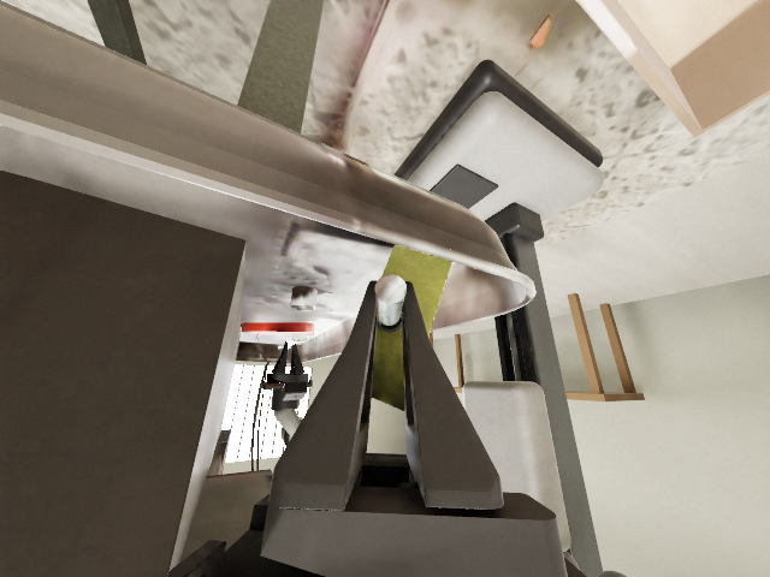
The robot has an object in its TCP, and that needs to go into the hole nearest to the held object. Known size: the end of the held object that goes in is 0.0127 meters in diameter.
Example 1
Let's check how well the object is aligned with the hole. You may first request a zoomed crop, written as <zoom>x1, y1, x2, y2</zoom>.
<zoom>320, 240, 450, 370</zoom>
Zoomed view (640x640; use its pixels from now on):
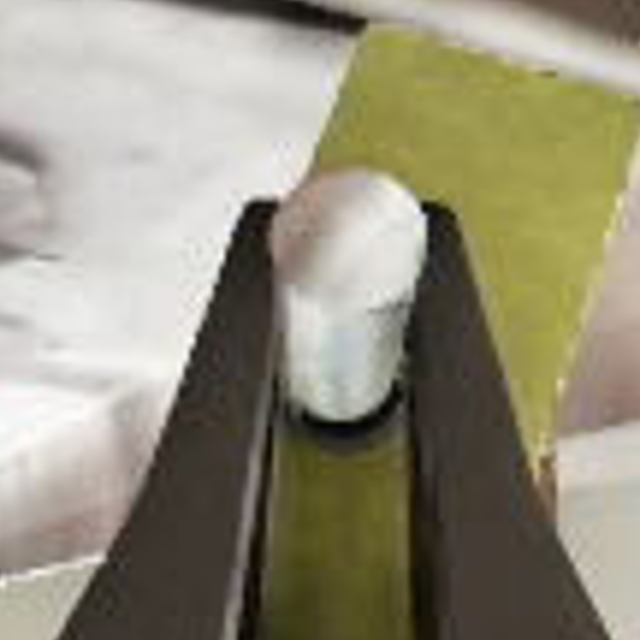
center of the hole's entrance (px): [343, 378]
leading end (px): [340, 371]
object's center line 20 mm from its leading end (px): [343, 315]
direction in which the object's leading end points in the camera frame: [0.00, 0.39, 0.92]
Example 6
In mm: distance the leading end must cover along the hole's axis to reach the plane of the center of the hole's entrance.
Hard to tell from nearly end-on: probably 0 to 13 mm. A side view would settle it.
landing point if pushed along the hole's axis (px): [342, 378]
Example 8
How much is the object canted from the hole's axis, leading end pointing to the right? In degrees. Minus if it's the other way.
-5
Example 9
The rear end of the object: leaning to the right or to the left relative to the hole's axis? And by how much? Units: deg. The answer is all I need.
5 degrees right
